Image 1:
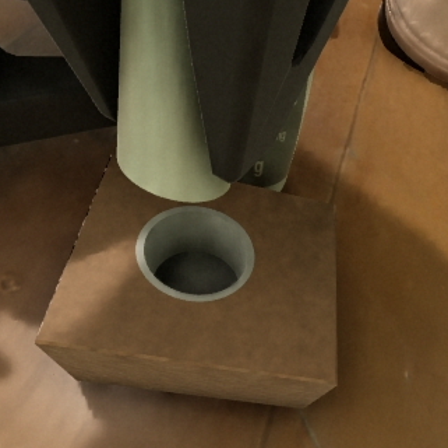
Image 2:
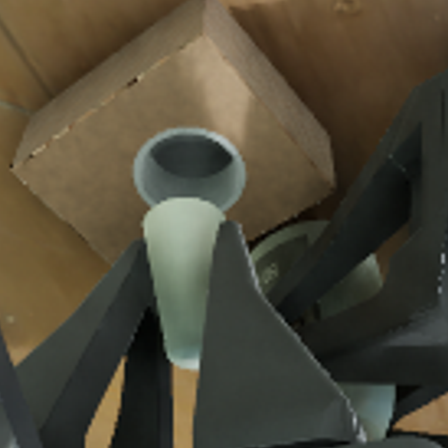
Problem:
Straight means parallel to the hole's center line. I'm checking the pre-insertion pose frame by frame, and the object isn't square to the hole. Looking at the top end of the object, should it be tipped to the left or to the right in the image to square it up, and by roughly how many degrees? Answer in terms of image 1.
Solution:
To the left, about 6.9°
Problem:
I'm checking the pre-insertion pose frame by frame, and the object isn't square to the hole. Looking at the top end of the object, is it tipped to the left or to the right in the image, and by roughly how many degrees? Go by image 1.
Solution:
To the right, about 6.9°
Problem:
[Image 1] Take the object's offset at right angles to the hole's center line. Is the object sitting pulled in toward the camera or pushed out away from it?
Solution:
Pulled in toward the camera, 3 mm.
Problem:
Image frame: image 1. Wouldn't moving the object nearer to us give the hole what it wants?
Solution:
No
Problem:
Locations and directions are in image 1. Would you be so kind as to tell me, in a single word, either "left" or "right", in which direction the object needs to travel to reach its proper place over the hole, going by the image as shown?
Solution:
right
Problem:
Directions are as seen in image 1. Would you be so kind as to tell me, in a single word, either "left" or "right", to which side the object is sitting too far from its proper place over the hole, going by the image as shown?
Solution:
left
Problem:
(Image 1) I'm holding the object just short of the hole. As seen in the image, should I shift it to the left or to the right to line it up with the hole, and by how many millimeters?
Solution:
To the right, 3 mm
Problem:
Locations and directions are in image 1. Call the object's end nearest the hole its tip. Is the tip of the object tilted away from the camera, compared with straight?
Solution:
No
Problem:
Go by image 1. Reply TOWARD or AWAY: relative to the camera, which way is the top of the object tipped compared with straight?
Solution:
AWAY
